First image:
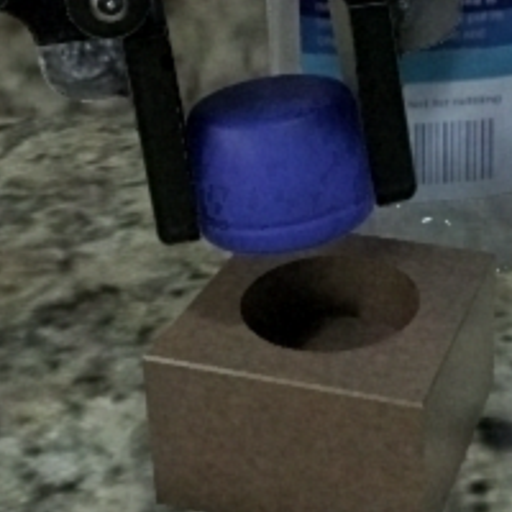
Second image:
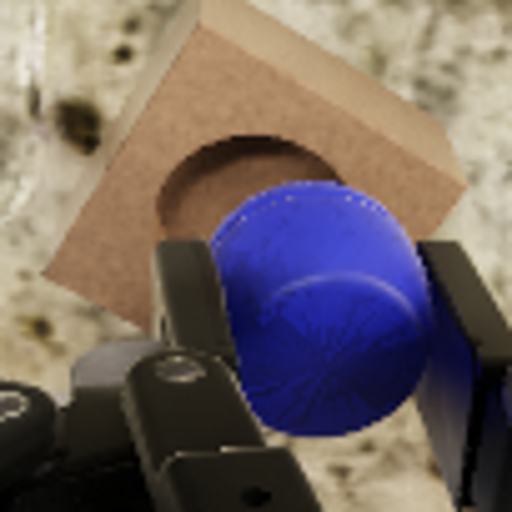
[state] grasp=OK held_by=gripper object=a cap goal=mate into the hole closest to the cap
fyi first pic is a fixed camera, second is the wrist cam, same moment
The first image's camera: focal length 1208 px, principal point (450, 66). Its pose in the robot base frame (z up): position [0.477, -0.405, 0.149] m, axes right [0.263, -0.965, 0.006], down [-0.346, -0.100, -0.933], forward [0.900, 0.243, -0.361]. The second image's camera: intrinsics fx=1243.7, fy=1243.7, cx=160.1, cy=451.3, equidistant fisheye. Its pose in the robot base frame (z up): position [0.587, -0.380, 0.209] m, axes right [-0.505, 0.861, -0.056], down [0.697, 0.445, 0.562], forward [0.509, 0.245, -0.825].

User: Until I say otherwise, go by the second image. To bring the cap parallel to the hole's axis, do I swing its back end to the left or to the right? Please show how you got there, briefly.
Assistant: Leading end at (304, 269)
20 mm back along its center line: (324, 348)
If it were straight, that would be at (311, 337)
The difference has a component of 12.2 px to the right
At about 7.74 px/mm, that's 12.2 / 7.74 = 1.6 mm
Its back end leans asin(1.6 / 20) = 5° that way, so its leading end points to the left
Answer: Left
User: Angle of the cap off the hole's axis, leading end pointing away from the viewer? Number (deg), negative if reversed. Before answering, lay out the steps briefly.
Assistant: If it were straight, the cap would be seen about 26° from end-on
It's seen about 32° from end-on
Its back end leans 32 - 26 = 6° away from the viewer, so its leading end points toward the viewer
Answer: -6
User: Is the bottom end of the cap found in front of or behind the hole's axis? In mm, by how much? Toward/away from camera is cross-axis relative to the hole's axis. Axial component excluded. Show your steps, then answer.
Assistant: The second image: leading end at (304, 269), hole at (253, 231)
The first image: leading end at (289, 221), hole at (330, 300)
Let g be the gap along the axis, d the offset away from the second image's camera, and s the offset to the right in the second image
s ≈ 7.2 mm
In the second image it looks 5.6 mm out along the axis: 0.41 g + 0.91 d - 0.04 s = 5.6
In the first image it looks 13.7 mm out along the axis: 0.85 g + 0.51 d - 0.13 s = 13.7
Solving: g = 18.3 mm, d = -1.8 mm
Answer: 1.8 mm in front
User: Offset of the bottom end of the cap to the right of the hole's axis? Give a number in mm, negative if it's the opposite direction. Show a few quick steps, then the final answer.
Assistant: Leading end at (304, 269), hole at (253, 231)
Gap along the axis ≈ 18.4 mm
Pushed straight in, it lands at (299, 218)
Its miss has a component of 46.2 px to the right
Scale that way ≈ 6.41 px/mm
Offset = 46.2 / 6.41 = 7.2 mm
Answer: 7.2
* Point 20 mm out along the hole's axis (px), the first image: (327, 201)
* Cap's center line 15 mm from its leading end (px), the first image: (277, 139)
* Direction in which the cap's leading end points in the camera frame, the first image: [0.10, 0.95, 0.30]
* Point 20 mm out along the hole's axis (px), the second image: (255, 288)
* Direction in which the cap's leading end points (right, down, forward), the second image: [-0.03, -0.63, 0.78]
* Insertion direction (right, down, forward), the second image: [0.06, -0.56, 0.83]
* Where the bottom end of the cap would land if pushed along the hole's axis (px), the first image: (294, 313)
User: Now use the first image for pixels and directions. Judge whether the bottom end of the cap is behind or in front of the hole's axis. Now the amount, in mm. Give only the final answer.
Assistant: 3.4 mm in front
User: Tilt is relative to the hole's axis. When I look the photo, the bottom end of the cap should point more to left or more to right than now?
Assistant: left
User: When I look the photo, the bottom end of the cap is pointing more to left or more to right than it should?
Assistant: right
